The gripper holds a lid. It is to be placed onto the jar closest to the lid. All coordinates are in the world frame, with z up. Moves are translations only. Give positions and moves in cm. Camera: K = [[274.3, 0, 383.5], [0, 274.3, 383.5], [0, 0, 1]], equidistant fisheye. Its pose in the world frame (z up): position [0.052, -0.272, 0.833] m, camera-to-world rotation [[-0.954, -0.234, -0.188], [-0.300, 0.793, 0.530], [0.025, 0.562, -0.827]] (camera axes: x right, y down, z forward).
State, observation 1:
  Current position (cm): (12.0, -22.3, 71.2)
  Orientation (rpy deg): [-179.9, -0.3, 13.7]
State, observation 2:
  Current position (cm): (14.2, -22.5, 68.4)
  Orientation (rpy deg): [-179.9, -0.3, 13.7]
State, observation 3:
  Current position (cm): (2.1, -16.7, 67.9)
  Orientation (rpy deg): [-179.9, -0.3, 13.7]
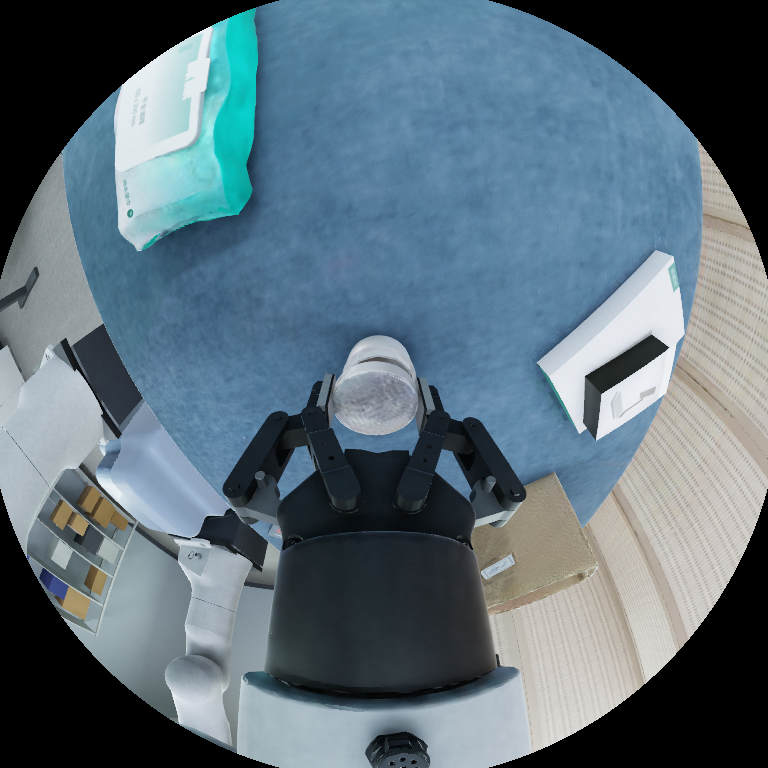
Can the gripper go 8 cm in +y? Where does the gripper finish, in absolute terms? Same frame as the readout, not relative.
(2.1, -8.7, 67.9)
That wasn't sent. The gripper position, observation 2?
(14.2, -22.5, 68.4)
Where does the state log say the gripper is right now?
(2.1, -16.7, 67.9)
